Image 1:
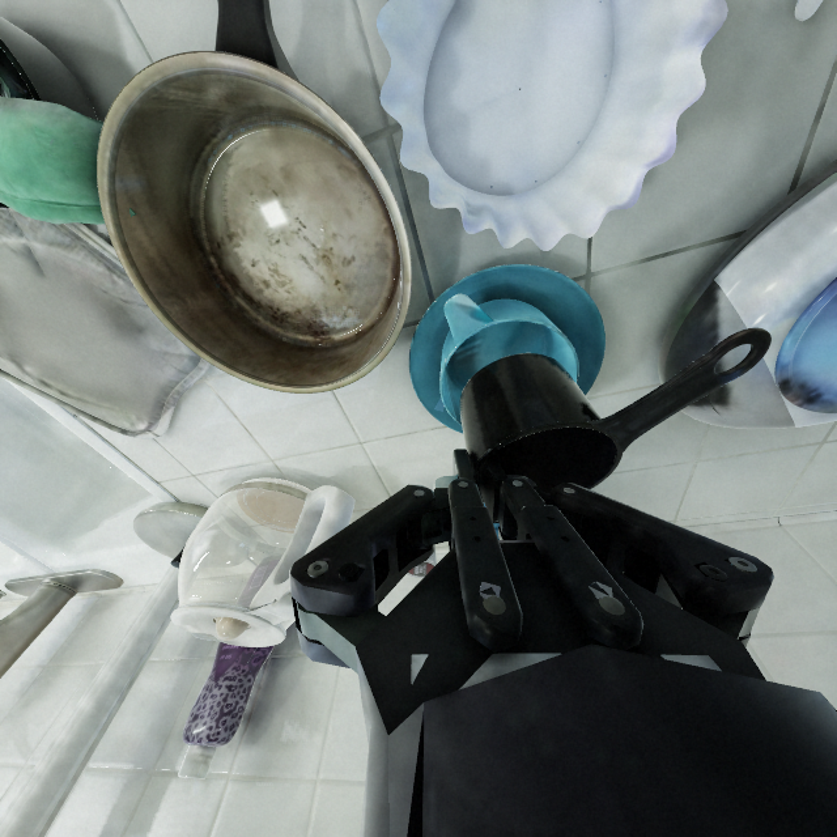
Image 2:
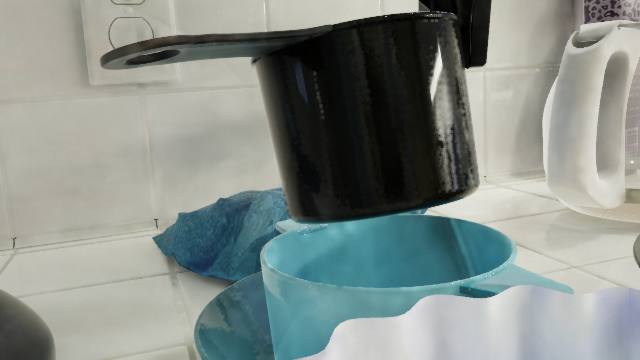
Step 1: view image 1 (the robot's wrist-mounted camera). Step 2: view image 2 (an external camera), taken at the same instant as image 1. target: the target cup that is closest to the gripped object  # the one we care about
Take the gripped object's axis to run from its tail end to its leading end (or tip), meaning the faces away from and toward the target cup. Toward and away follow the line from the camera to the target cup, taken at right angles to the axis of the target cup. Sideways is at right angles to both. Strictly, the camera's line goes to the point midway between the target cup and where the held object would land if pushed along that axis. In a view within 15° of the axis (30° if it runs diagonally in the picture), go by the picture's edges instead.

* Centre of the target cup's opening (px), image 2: [384, 244]
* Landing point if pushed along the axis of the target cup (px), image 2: [385, 245]
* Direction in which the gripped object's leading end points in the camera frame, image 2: [0.18, 0.98, 0.04]

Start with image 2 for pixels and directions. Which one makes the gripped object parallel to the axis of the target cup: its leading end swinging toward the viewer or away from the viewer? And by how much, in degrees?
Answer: 7° away

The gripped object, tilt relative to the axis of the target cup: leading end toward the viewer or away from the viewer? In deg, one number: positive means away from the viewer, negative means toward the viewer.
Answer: -7
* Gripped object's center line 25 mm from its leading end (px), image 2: [372, 139]
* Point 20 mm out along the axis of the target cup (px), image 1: [513, 401]
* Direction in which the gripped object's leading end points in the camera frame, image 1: [-0.07, -0.72, 0.69]
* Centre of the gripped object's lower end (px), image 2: [383, 206]
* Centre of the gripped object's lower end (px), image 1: [511, 395]

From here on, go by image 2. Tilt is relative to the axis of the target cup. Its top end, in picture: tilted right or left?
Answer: left
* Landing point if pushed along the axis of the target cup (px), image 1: [507, 383]
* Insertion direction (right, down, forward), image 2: [0.06, 0.98, 0.17]
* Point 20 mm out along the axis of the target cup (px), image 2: [382, 192]
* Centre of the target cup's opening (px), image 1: [507, 385]
